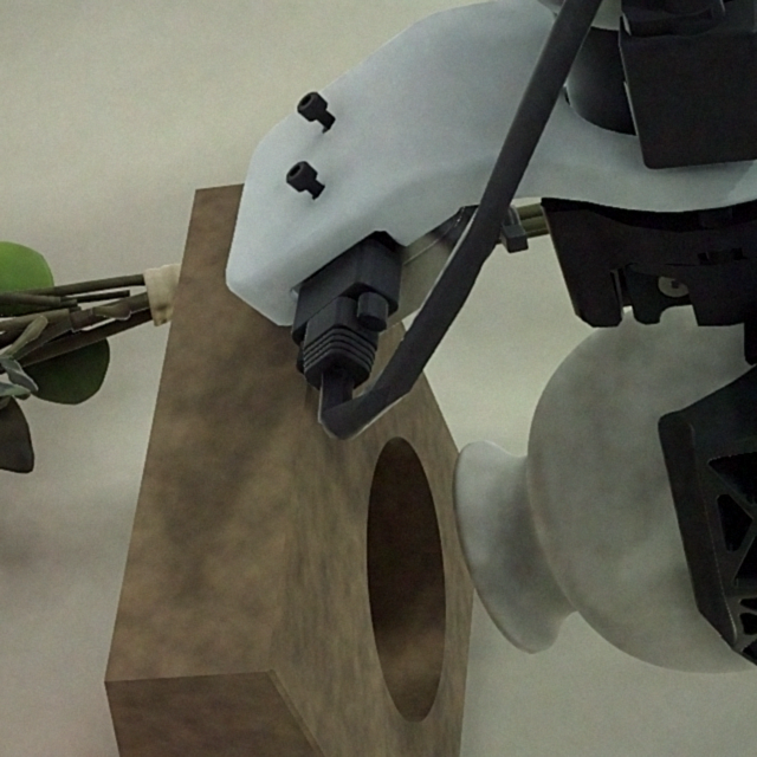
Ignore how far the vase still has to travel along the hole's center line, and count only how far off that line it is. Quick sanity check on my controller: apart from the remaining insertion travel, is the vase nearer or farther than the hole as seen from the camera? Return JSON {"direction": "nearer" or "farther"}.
{"direction": "farther"}
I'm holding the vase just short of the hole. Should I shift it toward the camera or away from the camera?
I should shift it toward the camera.
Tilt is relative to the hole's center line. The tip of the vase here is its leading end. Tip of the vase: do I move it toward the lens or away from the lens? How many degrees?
Toward the lens, 9°
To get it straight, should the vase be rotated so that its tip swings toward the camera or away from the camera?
Toward the camera
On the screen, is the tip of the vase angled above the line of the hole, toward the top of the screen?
No
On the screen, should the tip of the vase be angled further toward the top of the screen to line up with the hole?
Yes
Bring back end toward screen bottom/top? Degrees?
Toward screen bottom, 13°
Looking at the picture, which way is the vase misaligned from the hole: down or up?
Up
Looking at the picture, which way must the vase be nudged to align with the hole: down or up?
Down
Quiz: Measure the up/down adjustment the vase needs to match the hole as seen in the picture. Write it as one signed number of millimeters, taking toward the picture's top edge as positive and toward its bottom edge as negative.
-5 mm
